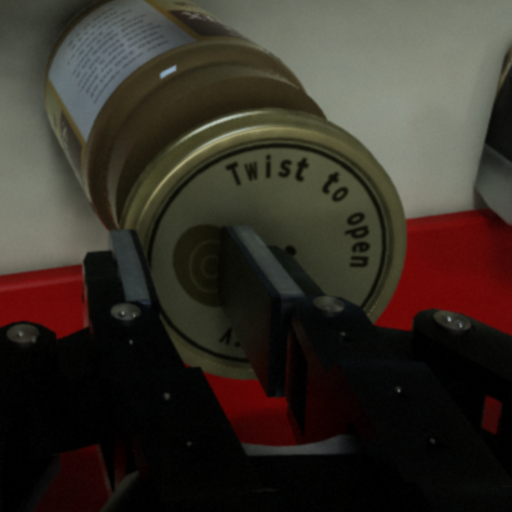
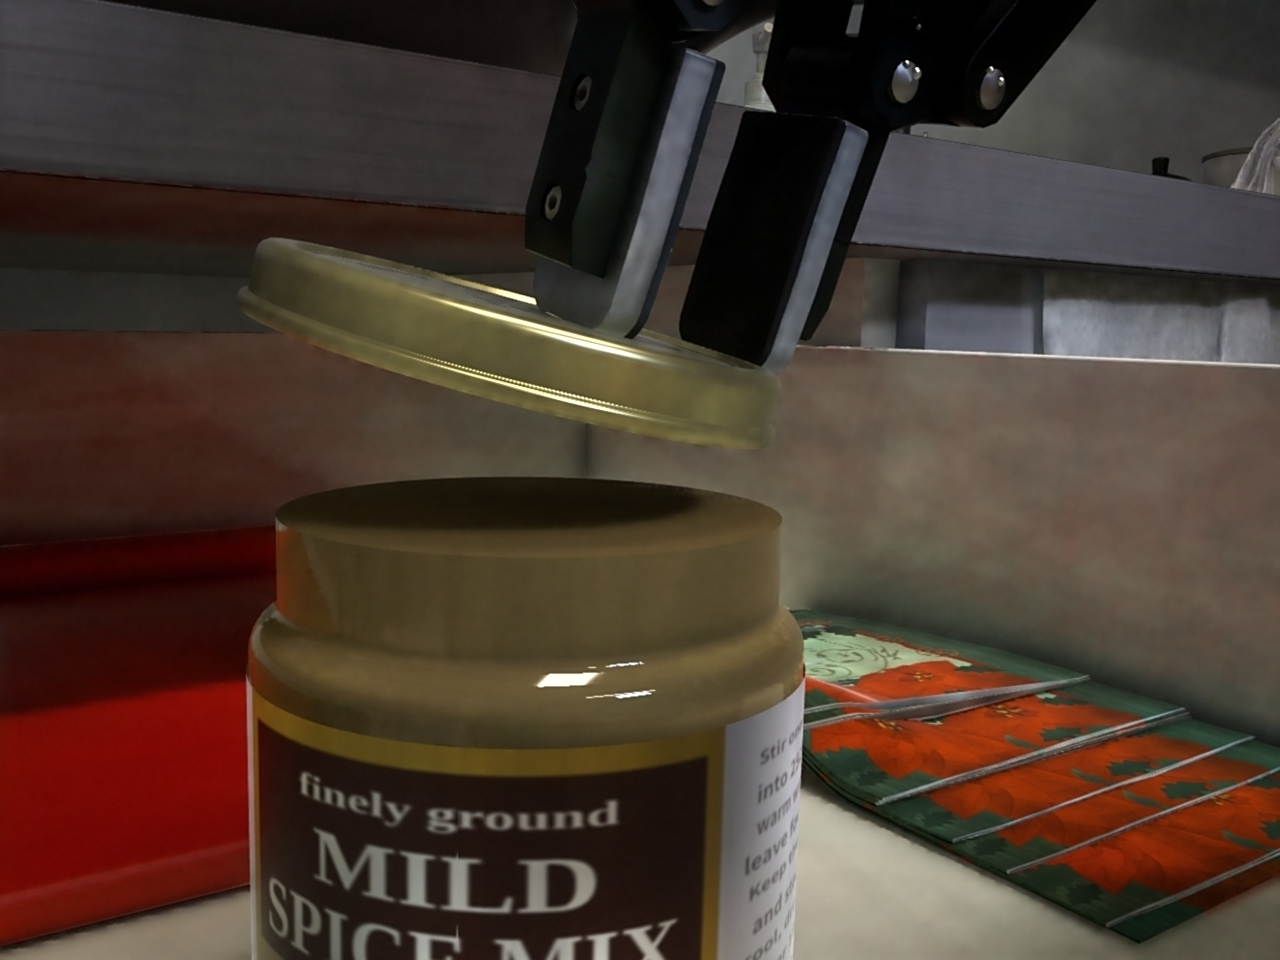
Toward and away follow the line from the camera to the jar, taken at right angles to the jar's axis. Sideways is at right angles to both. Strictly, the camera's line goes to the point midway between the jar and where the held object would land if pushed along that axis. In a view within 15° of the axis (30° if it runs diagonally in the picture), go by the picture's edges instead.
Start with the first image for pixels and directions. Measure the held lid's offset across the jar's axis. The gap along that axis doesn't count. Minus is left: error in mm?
-4.3 mm

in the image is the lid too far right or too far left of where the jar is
too far left

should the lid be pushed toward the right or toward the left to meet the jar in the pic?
toward the right

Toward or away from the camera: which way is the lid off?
Away from the camera

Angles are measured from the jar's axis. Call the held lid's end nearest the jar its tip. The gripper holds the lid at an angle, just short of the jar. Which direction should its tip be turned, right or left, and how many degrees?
Left, 2 degrees

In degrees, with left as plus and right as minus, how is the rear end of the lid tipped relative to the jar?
+2°

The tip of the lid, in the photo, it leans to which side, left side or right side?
right

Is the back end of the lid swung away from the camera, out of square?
No
